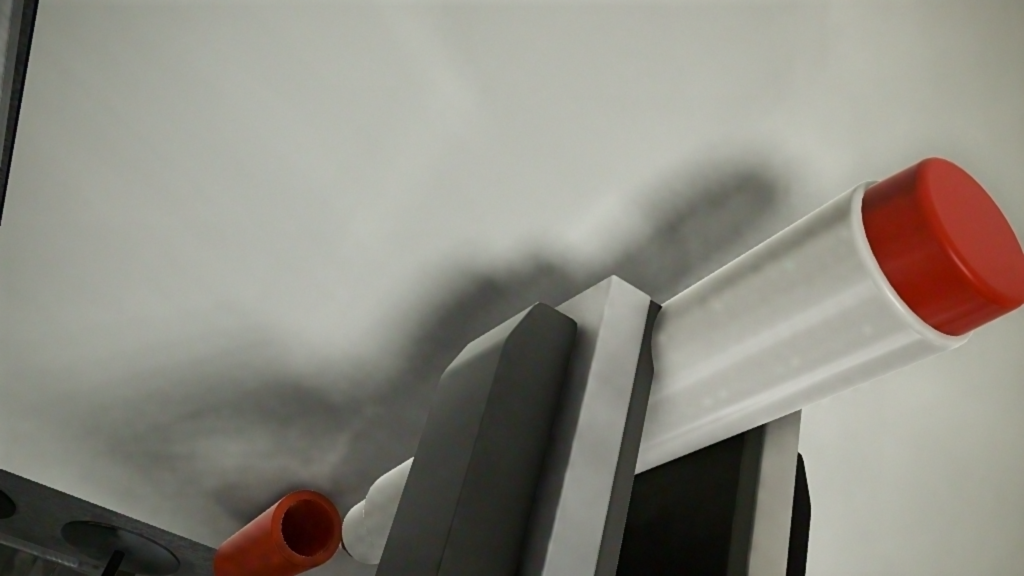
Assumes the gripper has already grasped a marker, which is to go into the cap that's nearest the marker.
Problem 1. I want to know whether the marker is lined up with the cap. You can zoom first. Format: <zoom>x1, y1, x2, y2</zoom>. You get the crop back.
<zoom>200, 306, 470, 576</zoom>
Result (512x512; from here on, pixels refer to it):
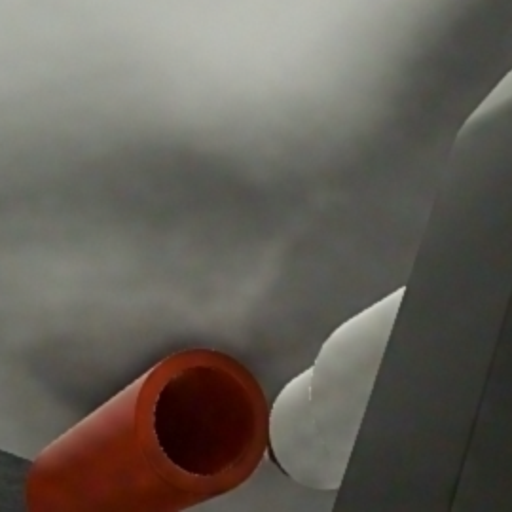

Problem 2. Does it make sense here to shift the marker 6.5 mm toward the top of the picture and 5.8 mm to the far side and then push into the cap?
Not yet. Tilt the marker's back end 7° to the far side, pivoting on its leading end. Then make that move, and guide it straight in.
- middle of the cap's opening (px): (206, 419)
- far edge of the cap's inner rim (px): (249, 397)
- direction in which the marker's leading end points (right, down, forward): [-0.54, 0.43, 0.73]
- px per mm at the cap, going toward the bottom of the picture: 9.0
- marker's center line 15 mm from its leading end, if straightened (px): (350, 416)
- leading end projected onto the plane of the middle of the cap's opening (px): (187, 497)
